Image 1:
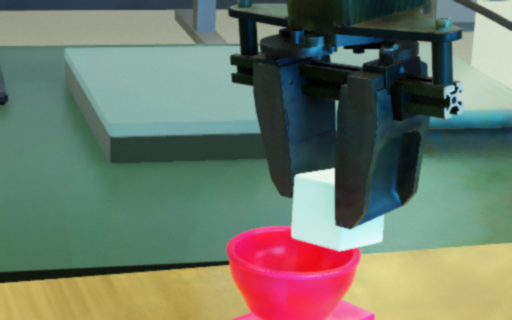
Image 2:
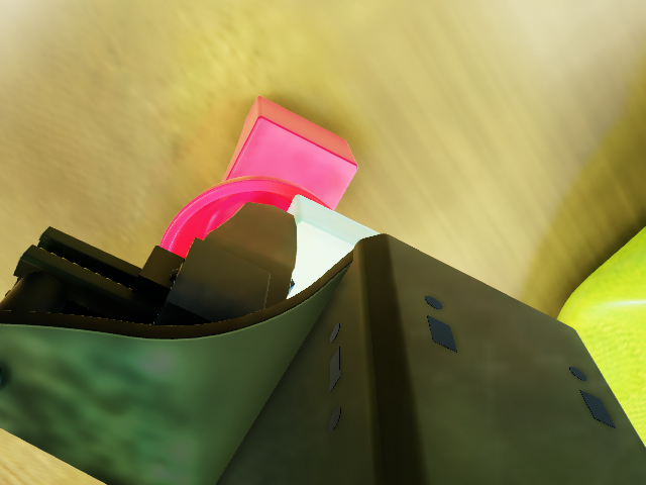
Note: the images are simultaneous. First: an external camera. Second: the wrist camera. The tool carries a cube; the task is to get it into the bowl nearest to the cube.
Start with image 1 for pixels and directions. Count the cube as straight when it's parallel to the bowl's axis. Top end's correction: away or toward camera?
toward
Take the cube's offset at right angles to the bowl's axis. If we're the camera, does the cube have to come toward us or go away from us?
toward us
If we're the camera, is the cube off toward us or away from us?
away from us
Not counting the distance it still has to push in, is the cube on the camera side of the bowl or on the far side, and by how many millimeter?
On the far side, 2.1 mm.
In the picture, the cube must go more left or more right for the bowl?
More left
